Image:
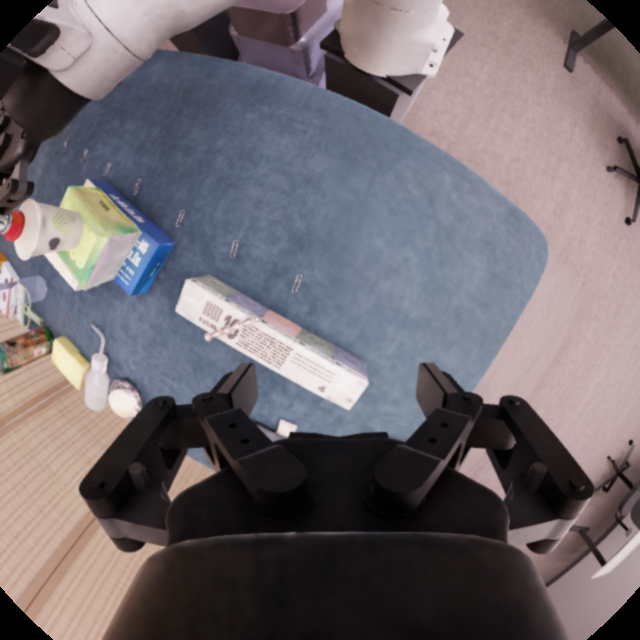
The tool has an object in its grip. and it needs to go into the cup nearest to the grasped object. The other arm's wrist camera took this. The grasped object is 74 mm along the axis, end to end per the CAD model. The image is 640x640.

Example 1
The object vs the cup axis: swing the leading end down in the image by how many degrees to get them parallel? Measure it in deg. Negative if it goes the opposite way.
-13
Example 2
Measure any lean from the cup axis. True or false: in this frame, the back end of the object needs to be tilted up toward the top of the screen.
False
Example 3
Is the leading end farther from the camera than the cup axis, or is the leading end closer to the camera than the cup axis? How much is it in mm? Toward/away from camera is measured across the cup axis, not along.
Unclear from this view: somewhere between 1.0 mm farther and 14.0 mm farther. I'd look again from closer, or from another side.
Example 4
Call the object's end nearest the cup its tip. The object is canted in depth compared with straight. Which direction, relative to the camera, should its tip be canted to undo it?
Toward the camera
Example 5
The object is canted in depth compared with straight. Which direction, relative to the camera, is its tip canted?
Away from the camera
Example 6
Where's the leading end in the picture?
[16, 226]
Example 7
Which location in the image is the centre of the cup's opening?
[25, 229]
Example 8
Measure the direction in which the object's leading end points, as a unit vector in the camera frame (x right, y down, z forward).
[-0.24, -0.05, 0.97]
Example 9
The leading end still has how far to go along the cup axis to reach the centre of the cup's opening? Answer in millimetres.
13.5 mm
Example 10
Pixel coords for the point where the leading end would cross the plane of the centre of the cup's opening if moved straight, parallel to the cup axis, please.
[24, 226]
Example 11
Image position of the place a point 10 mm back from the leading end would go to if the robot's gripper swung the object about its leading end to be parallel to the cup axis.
[9, 226]
